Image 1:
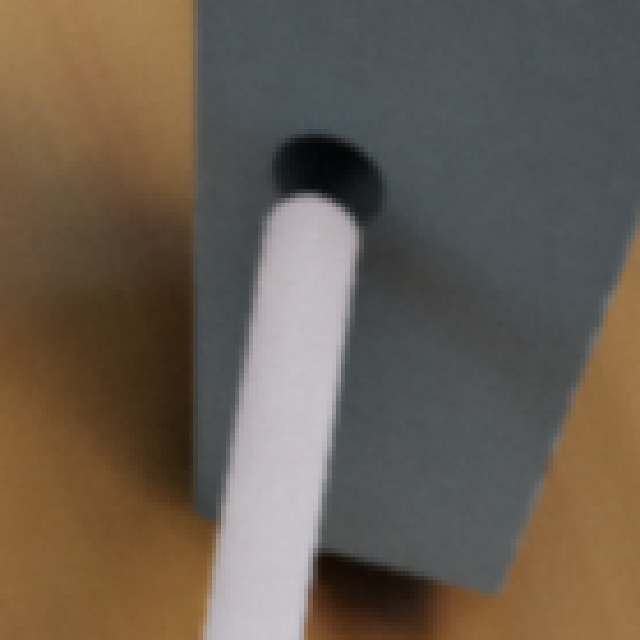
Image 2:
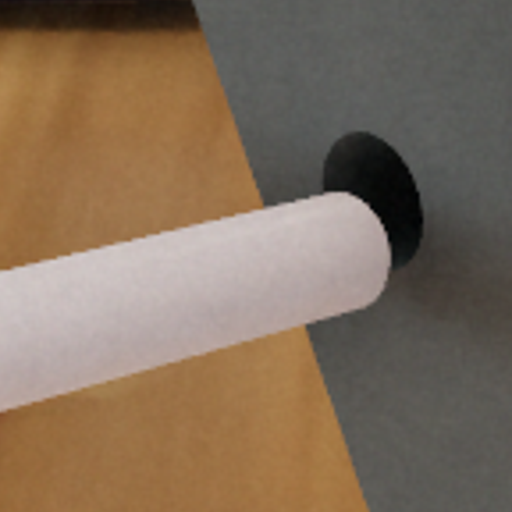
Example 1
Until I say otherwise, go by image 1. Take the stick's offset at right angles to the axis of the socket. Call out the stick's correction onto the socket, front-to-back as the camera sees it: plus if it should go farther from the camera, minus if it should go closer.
-2.3 mm
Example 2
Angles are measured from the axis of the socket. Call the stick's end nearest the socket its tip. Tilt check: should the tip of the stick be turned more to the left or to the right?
right
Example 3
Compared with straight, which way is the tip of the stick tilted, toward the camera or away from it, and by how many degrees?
Away from the camera, 5°
